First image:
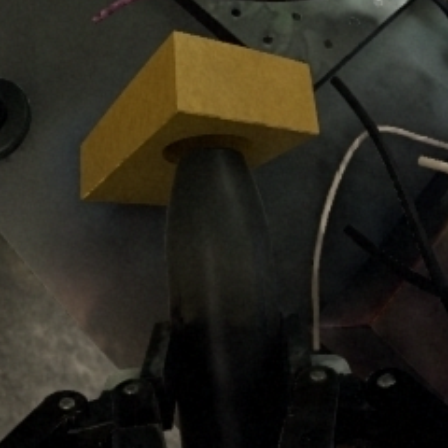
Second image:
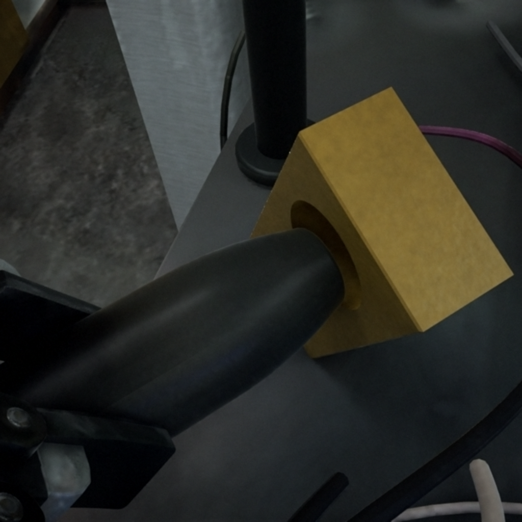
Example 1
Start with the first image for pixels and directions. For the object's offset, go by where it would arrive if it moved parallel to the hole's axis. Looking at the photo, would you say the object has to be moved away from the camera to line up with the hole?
No

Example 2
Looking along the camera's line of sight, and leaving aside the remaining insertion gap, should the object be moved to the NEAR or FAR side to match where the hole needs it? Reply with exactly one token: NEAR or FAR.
NEAR

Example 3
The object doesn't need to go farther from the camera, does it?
No, it doesn't.
